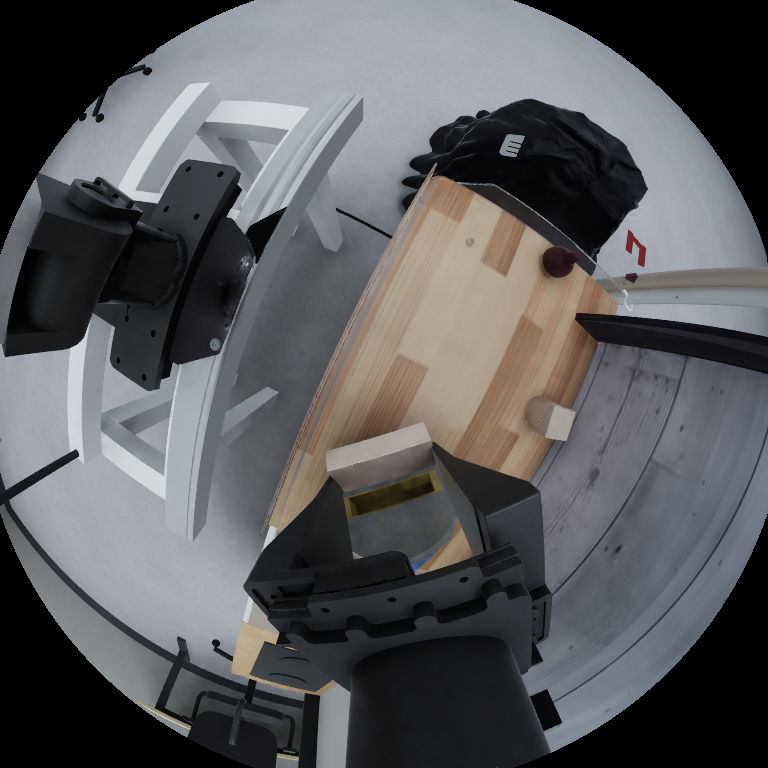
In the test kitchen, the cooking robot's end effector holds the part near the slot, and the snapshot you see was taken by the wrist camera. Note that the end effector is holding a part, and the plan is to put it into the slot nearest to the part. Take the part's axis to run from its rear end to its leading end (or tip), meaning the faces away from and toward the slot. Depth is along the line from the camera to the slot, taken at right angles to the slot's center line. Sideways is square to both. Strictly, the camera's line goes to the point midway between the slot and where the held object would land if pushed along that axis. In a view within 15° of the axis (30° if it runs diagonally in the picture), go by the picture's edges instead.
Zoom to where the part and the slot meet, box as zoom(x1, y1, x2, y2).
zoom(320, 440, 480, 600)
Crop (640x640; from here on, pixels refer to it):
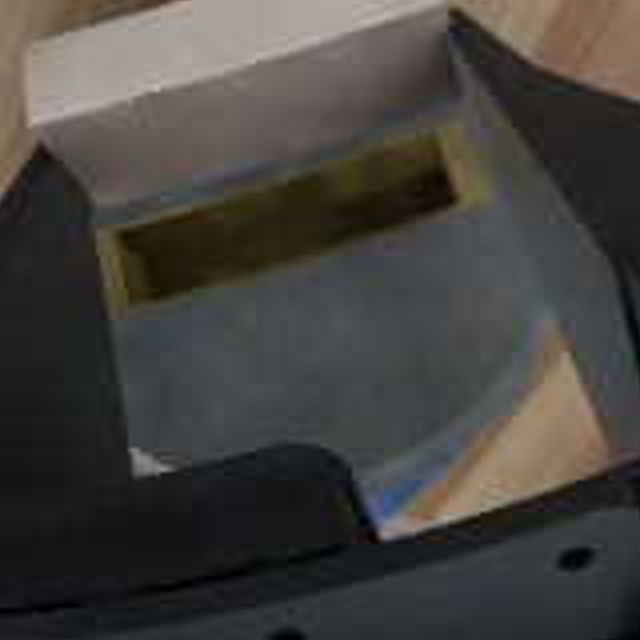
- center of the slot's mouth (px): (283, 221)
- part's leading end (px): (270, 124)
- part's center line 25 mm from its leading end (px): (230, 39)
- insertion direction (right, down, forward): [0.22, 0.67, 0.71]
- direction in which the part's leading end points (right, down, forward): [0.23, 0.71, 0.67]
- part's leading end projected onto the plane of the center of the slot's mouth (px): (303, 186)
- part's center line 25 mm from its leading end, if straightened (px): (232, 48)

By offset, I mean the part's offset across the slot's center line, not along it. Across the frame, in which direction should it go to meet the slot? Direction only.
left

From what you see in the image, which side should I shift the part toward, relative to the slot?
The left

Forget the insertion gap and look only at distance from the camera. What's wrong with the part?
Too far from the camera.

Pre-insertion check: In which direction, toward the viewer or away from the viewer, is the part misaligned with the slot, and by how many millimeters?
Away from the viewer, 4 mm

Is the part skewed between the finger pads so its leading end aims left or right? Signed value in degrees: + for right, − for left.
-2

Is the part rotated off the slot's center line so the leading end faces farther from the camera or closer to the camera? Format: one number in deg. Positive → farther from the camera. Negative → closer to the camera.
-3
